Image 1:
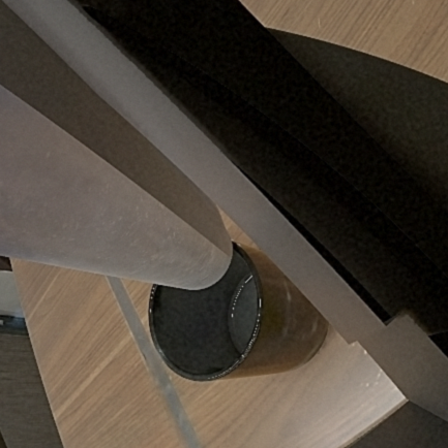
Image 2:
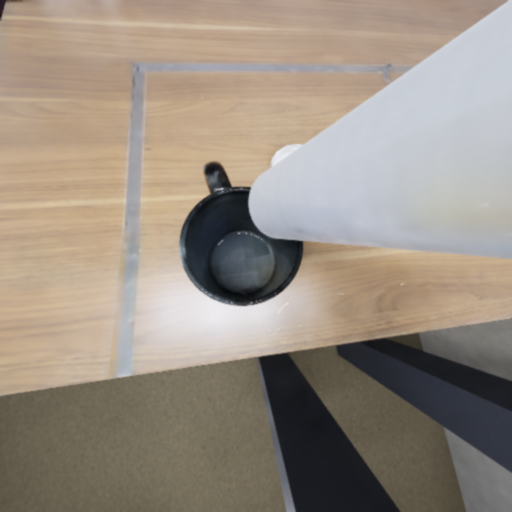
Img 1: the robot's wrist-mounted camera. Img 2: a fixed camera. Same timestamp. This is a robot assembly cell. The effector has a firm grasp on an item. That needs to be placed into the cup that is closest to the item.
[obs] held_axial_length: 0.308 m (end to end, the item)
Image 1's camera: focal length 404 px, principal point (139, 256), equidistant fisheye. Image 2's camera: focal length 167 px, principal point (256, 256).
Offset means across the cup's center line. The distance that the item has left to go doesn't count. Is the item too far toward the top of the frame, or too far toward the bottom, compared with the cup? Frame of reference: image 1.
Too far toward the top
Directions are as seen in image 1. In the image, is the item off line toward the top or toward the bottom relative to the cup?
Toward the top
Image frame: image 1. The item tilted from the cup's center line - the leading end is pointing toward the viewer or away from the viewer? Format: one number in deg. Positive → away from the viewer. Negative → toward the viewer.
28
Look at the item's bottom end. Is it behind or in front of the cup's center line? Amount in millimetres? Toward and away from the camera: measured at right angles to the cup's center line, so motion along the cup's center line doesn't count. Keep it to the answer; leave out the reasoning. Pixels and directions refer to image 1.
in front, 1.0 mm
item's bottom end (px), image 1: (194, 251)
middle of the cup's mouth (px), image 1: (197, 307)
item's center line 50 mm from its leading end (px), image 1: (169, 236)
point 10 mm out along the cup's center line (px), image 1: (187, 305)
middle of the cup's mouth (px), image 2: (243, 241)
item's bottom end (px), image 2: (278, 205)
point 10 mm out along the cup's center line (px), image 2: (243, 237)
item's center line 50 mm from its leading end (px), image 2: (342, 188)
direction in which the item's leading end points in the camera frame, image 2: [-0.41, -0.14, 0.90]
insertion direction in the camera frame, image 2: [-0.08, 0.20, 0.98]
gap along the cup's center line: 14.3 mm
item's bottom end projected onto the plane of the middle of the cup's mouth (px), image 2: (274, 214)
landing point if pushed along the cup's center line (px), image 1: (209, 255)
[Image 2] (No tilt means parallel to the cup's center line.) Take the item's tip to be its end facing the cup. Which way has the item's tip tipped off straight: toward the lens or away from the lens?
Away from the lens, by 14°.
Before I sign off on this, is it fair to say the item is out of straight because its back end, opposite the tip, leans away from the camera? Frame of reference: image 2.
No
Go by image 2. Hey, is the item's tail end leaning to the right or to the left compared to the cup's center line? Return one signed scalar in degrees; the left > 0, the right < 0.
-24
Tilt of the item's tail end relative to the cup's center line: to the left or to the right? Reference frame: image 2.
right
